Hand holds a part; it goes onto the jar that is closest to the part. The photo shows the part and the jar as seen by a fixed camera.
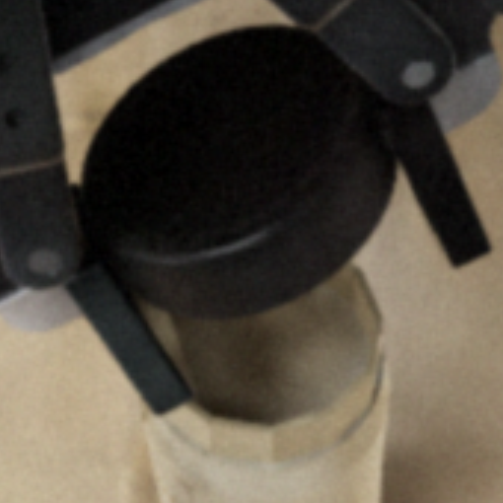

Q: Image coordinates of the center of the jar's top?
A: (262, 327)
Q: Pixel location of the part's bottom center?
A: (255, 200)
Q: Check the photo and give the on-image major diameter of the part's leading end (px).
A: 304 px
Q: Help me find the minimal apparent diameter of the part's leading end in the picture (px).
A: 203 px
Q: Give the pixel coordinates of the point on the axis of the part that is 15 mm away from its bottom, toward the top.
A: (219, 136)
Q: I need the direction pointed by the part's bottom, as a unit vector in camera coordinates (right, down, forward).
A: [0.38, 0.55, 0.74]
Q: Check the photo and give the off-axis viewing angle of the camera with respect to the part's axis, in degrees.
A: 48.3 deg
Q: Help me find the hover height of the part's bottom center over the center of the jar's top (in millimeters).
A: 39 mm
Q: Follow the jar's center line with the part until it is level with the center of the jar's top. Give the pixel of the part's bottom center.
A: (259, 326)
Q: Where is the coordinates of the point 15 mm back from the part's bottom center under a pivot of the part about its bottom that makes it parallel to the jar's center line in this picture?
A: (253, 144)
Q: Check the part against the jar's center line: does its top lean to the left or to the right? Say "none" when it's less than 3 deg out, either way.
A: left
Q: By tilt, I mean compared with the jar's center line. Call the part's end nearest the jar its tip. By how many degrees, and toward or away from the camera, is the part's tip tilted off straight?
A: 10.0 degrees, toward the camera.
